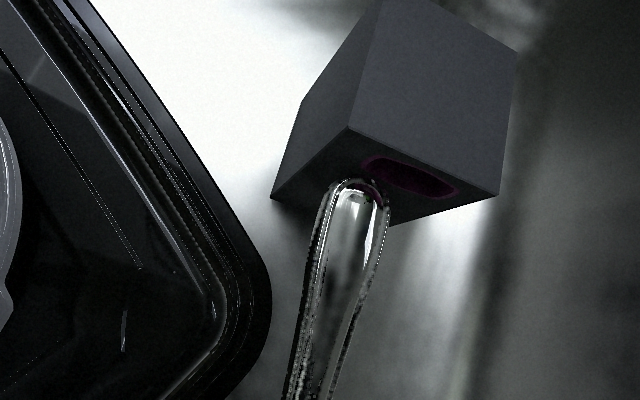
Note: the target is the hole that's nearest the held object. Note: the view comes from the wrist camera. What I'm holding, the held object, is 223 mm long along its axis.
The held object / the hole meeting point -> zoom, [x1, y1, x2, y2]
[200, 40, 560, 400]
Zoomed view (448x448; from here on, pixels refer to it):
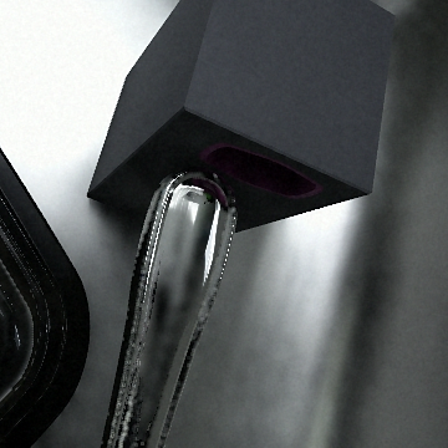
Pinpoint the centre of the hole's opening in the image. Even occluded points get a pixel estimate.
x=260, y=173
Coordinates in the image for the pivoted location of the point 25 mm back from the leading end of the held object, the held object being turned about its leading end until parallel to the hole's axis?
x=178, y=274
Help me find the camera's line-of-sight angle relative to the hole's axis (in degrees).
66
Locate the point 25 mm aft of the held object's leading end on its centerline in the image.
x=177, y=275
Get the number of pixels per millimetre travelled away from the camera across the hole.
1.9
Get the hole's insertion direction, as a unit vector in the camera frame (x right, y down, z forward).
[0.26, -0.91, 0.32]
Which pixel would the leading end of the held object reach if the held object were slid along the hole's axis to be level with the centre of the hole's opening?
x=205, y=169
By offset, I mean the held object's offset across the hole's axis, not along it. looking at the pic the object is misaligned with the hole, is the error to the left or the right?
to the left
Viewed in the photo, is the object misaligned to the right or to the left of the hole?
Left
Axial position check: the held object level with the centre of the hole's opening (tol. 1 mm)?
yes
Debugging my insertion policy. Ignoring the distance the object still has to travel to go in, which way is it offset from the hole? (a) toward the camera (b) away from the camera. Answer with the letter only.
b
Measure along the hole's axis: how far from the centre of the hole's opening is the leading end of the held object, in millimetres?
0 mm
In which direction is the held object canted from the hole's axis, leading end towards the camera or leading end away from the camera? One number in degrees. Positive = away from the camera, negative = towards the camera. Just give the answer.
-4
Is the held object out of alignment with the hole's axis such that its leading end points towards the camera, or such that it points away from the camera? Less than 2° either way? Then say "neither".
towards
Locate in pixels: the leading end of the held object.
x=204, y=170
